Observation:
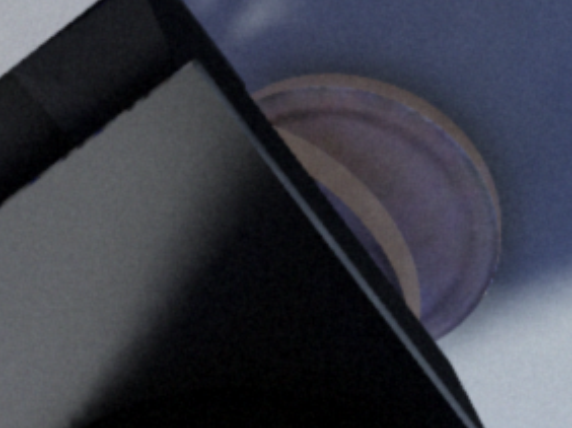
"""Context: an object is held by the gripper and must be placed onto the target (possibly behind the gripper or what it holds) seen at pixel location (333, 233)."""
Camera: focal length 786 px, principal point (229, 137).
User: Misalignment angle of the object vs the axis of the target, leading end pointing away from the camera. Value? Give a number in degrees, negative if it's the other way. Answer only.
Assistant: -11
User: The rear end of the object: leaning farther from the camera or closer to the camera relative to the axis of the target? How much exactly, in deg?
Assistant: farther, 11 degrees
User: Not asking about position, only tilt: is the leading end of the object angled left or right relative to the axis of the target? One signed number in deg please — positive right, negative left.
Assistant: 7
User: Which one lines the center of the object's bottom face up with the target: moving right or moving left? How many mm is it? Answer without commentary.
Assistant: right, 14.8 mm
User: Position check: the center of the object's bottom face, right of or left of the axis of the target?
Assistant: left
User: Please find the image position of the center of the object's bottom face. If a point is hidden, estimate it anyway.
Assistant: (254, 259)
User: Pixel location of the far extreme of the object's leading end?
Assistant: (222, 355)
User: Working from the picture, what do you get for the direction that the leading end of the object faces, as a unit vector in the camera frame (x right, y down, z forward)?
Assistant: [0.46, -0.51, 0.73]
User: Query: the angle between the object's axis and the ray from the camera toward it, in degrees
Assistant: 49 degrees
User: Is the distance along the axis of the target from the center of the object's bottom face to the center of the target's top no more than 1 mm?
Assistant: no
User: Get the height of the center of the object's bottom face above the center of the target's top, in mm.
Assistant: 19.2 mm
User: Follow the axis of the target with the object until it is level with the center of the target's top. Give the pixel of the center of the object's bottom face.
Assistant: (274, 218)
